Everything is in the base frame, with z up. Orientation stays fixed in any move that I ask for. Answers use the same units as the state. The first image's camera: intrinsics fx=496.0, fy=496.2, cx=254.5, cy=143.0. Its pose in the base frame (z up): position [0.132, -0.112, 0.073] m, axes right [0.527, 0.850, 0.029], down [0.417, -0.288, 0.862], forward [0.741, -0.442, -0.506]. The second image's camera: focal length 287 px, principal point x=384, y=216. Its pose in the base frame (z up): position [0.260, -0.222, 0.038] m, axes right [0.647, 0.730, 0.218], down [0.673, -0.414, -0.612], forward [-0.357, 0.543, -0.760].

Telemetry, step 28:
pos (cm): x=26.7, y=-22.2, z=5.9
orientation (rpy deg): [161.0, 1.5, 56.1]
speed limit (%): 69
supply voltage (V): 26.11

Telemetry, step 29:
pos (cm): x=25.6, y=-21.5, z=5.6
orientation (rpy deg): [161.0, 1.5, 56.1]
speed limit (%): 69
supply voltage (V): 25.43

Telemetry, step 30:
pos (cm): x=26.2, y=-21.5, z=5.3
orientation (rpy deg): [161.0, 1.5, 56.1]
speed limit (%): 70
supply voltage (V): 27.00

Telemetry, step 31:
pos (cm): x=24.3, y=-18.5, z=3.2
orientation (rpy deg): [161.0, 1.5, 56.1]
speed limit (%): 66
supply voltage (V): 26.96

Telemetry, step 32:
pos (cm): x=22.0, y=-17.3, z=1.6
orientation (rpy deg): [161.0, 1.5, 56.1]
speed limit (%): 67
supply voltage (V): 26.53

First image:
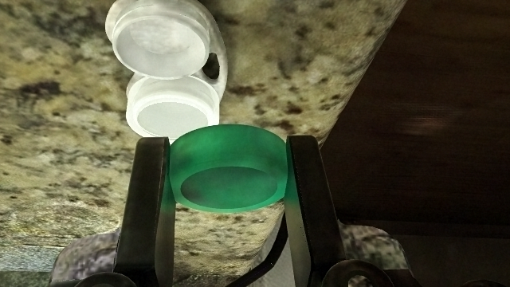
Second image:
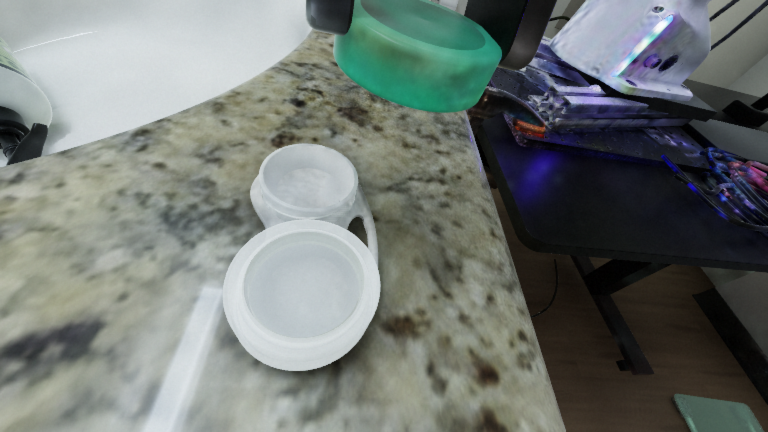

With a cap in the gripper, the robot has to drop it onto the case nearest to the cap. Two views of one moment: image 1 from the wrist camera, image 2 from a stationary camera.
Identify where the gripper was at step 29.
x=25.6, y=-21.5, z=5.6
